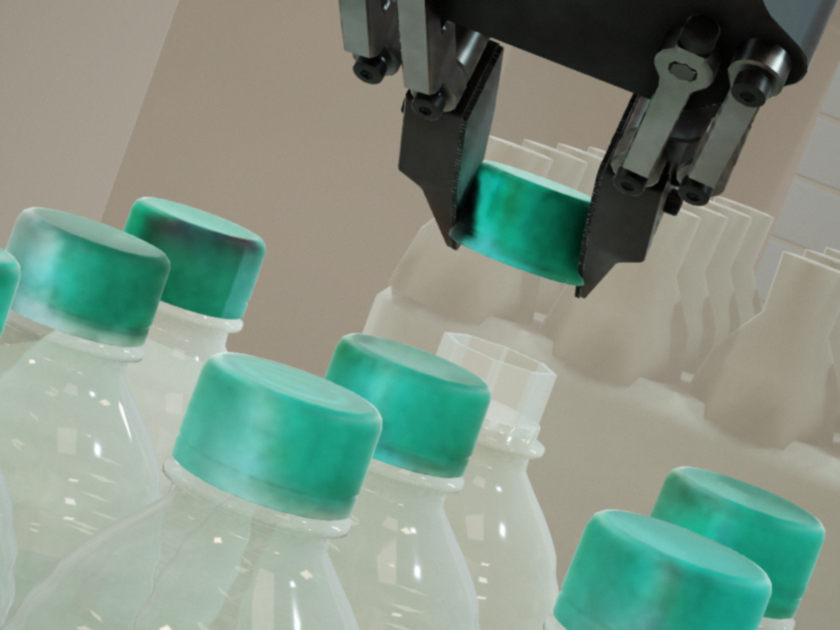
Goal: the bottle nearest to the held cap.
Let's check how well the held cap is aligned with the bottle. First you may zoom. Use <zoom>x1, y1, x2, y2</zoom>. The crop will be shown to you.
<zoom>370, 120, 670, 420</zoom>
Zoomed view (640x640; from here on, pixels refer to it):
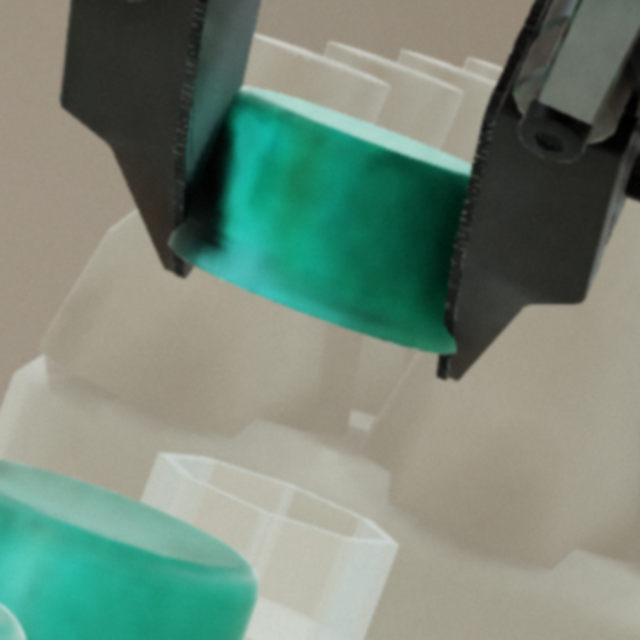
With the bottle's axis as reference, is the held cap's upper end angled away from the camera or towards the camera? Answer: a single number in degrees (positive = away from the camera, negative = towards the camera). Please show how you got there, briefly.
If it were straight, the held cap would be seen about 84° from end-on
It's seen about 84° from end-on
Its upper end leans 84 - 84 = 0°
=> 0
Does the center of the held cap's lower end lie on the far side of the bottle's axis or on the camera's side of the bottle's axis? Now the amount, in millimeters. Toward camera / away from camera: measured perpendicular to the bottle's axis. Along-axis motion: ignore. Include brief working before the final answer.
Leading end at [311, 300], bottle at [278, 498]
Gap along the axis ≈ 19.1 mm
Pushed straight on, it lands at [244, 479]
Its miss has a component of 5.5 px away from the camera
Scale that way ≈ 1.4 px/mm
Offset = 5.5 / 1.4 = 3.9 mm
=> 3.9 mm to the far side
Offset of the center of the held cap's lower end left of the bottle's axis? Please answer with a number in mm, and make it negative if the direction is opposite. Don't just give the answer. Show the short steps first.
Leading end at [311, 300], bottle at [278, 498]
Gap along the axis ≈ 19.1 mm
Pushed straight on, it lands at [244, 479]
Its miss has a component of 39.2 px left
Scale that way ≈ 10.06 px/mm
Offset = 39.2 / 10.06 = 3.9 mm
=> +3.9
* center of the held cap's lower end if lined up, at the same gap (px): [347, 318]
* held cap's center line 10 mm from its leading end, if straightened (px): [347, 206]
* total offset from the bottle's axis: 5.5 mm
